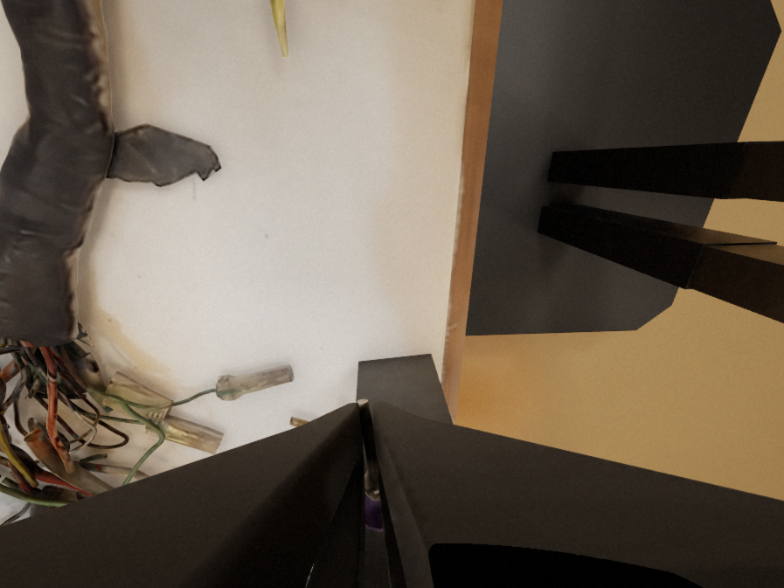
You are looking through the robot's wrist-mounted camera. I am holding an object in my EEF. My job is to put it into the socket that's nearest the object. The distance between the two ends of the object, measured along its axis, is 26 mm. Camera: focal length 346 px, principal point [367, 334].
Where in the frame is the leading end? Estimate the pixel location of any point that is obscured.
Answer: [377, 496]
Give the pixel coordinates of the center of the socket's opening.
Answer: [379, 510]
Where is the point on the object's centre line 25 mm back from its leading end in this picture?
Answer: [361, 407]
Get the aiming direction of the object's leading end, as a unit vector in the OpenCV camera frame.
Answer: [0.17, 0.96, 0.20]
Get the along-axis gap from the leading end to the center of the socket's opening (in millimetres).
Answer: 9 mm
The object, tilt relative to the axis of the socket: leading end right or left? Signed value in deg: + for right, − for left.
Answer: 0
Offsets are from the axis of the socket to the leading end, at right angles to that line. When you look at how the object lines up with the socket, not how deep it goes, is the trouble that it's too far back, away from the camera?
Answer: No
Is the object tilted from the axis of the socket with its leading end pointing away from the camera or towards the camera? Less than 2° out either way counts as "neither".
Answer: towards
